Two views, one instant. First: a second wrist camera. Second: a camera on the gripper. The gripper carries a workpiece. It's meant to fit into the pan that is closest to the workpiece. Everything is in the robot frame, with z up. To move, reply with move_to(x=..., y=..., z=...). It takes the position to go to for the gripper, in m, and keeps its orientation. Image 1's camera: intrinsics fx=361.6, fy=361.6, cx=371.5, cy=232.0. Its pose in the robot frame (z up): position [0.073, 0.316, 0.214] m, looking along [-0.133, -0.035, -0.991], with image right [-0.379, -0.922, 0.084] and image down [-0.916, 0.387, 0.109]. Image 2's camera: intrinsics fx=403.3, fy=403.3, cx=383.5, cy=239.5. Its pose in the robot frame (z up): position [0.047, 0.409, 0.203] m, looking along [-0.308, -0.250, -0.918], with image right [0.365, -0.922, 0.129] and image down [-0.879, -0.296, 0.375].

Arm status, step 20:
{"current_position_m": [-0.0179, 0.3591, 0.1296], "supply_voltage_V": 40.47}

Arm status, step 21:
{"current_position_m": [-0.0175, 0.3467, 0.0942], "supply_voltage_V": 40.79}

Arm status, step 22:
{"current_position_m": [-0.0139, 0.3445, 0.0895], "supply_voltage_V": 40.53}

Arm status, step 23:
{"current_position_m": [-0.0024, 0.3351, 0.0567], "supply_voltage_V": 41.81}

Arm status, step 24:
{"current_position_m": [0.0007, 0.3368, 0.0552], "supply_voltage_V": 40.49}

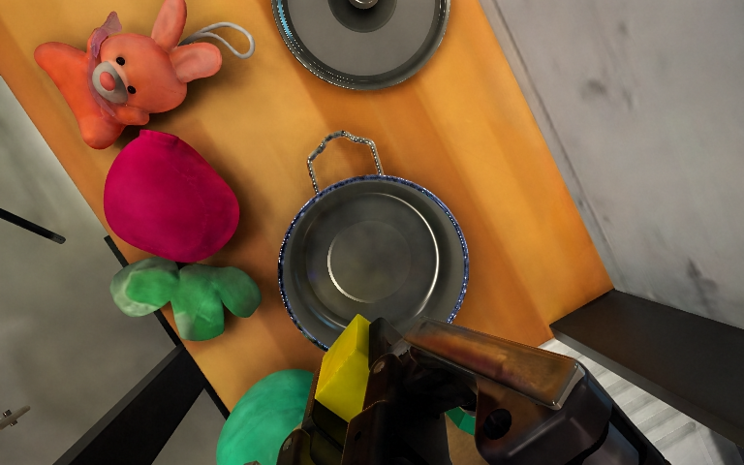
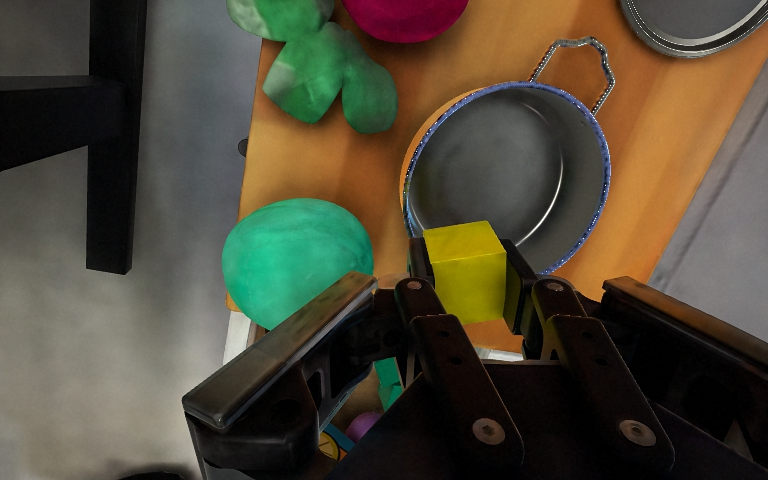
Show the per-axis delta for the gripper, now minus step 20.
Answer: [0.0186, -0.0223, -0.0744]

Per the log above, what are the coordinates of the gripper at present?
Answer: [0.0007, 0.3368, 0.0552]

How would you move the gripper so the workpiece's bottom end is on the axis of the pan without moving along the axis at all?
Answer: move_to(x=0.0296, y=0.3170, z=0.0552)
